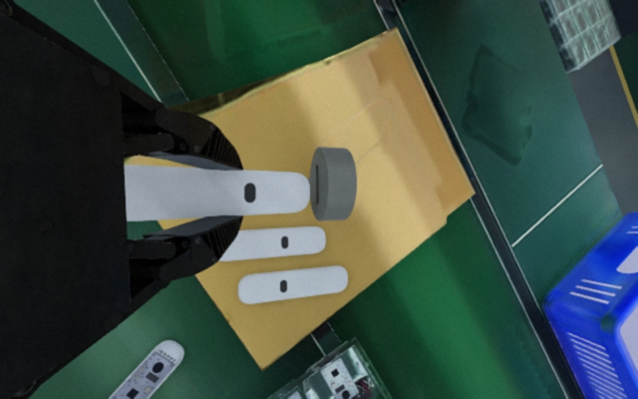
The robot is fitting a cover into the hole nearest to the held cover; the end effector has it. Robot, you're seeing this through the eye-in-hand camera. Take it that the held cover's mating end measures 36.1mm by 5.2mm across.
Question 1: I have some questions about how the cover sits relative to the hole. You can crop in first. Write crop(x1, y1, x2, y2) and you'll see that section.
crop(160, 100, 380, 320)
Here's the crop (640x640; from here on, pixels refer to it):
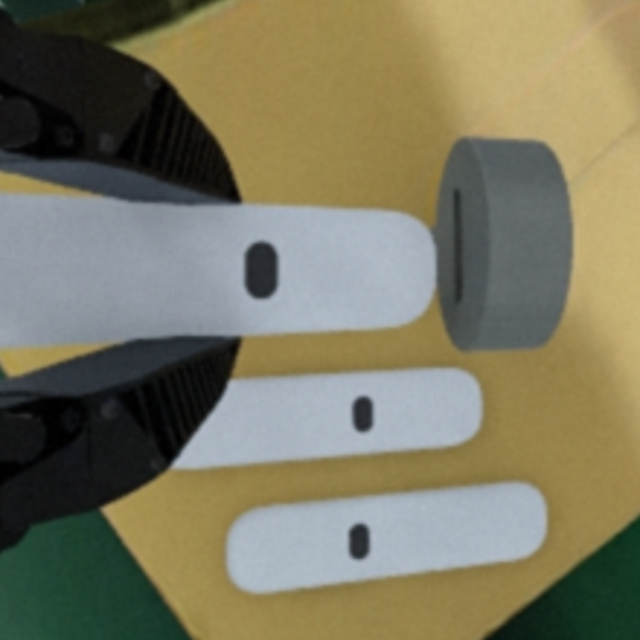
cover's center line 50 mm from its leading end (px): (289, 269)
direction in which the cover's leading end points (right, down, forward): [0.86, -0.02, 0.51]

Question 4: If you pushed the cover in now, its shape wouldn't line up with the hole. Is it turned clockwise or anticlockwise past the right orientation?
It's turned clockwise past it.

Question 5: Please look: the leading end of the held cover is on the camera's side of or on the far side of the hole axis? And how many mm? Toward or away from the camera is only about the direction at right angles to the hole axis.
Unclear from this view: somewhere between 14 mm to the camera's side and 3 mm to the far side. I'd look again from closer, or from another side.
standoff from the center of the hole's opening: 9 mm
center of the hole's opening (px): (458, 245)
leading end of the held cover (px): (436, 269)
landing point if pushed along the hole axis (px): (460, 269)
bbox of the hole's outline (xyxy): [453, 188, 462, 303]

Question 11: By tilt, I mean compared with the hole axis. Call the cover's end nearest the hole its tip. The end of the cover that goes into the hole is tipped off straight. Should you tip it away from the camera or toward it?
toward

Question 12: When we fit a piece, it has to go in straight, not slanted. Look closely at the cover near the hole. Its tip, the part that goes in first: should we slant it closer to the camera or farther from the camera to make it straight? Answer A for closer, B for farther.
A
